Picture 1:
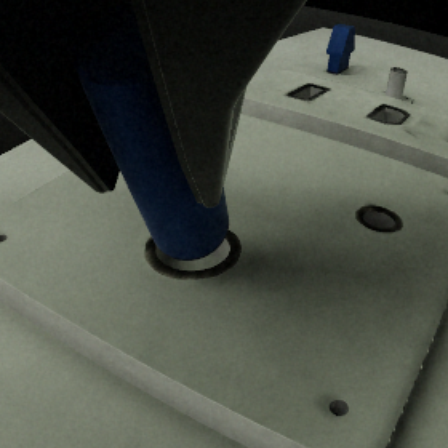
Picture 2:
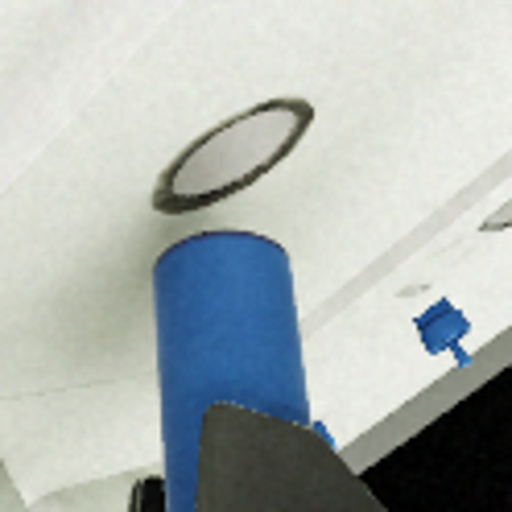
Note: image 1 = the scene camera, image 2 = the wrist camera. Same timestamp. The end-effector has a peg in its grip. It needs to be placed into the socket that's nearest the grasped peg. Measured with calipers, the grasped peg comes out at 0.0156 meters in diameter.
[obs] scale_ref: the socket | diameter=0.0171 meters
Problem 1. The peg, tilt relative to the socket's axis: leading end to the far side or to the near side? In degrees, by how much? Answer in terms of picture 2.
20° to the far side

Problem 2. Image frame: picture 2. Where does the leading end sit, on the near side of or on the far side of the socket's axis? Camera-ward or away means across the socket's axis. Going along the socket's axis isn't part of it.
near side

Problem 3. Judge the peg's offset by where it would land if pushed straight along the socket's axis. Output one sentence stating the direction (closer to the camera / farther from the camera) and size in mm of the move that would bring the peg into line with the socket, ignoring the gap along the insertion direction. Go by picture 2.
Move it 4.5 mm farther from the camera.

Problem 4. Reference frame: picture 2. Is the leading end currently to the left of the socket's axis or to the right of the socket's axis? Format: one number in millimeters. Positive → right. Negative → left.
-8.3
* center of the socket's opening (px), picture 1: (192, 246)
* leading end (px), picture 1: (190, 225)
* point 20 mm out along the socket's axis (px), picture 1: (191, 168)
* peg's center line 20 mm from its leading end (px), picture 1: (172, 169)
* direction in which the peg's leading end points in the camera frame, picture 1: [-0.06, 0.33, 0.94]
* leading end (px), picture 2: (221, 267)
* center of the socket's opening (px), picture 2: (236, 156)
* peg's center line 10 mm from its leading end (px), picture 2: (228, 344)
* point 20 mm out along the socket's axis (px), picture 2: (325, 293)
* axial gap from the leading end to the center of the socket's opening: 12.2 mm
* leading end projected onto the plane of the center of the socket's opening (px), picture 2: (168, 182)
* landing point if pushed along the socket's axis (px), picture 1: (191, 273)

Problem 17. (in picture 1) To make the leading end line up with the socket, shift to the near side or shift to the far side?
far side

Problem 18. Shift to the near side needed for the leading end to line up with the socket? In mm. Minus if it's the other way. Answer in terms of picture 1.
-9.4
